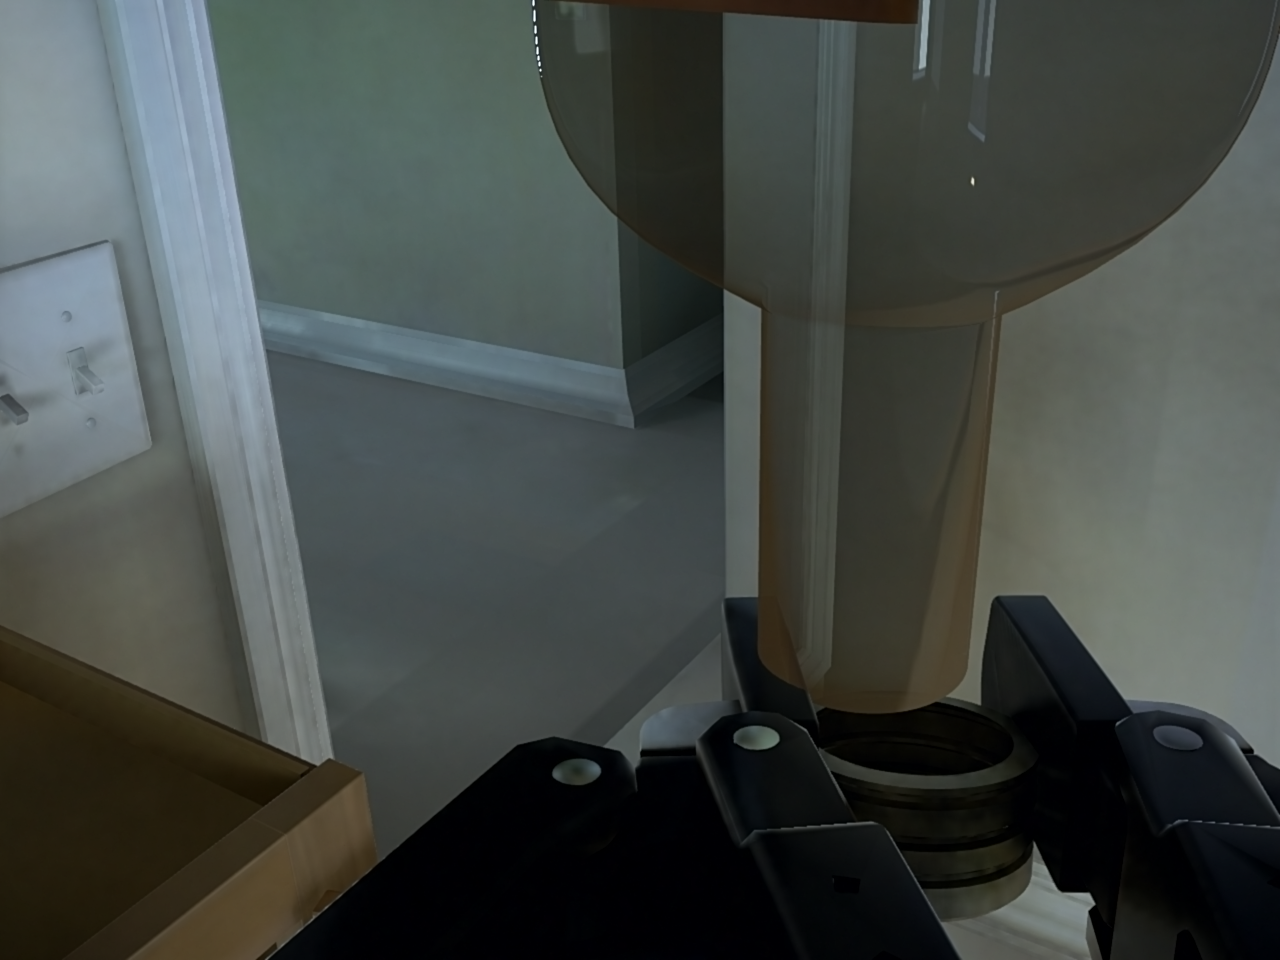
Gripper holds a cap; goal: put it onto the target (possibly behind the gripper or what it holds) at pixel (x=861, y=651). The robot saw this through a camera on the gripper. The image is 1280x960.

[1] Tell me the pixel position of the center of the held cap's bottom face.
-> (908, 733)
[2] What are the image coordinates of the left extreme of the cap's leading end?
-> (782, 722)
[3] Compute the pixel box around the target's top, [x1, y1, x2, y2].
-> [757, 598, 968, 713]
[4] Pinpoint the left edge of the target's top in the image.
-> (757, 642)
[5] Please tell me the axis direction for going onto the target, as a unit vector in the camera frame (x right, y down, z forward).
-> [-0.03, -0.90, -0.43]
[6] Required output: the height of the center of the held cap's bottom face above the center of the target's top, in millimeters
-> 10.9
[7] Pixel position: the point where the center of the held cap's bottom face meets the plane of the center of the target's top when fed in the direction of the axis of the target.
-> (914, 658)
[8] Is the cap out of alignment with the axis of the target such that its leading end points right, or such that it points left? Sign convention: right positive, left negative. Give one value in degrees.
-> -1
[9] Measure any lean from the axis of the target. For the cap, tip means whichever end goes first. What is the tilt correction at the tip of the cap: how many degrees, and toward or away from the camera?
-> 15° toward the camera
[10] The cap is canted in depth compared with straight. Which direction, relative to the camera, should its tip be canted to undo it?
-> Toward the camera
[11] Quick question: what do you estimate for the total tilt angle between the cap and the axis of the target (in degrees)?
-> 15
